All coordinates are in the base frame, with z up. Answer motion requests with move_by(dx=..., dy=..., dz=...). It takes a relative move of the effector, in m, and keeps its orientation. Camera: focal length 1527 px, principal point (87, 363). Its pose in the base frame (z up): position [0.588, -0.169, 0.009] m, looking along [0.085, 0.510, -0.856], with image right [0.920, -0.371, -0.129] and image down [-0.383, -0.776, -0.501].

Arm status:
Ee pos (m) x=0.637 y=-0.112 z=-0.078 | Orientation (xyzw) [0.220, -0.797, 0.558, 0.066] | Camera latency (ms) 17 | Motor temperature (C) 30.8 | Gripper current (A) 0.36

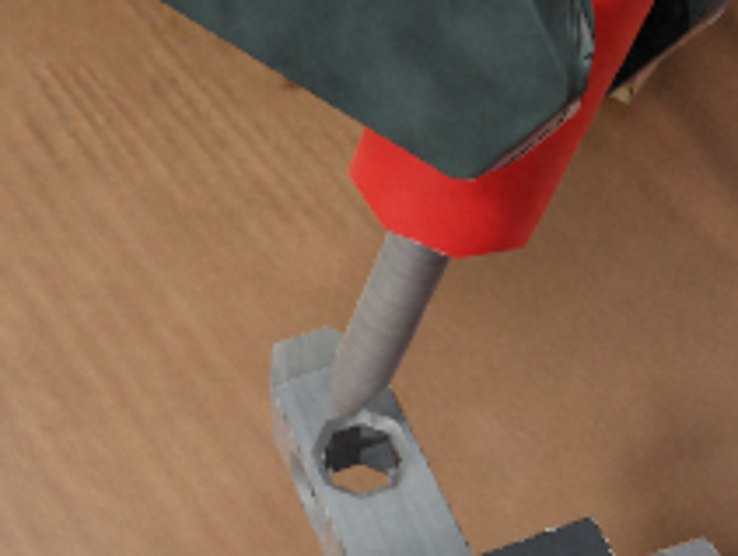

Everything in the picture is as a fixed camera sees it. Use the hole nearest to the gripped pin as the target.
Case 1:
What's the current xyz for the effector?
x=0.637 y=-0.112 z=-0.078
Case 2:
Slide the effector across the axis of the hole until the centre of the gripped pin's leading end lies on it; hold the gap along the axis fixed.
move_by(dx=0.000, dy=-0.003, dz=0.000)
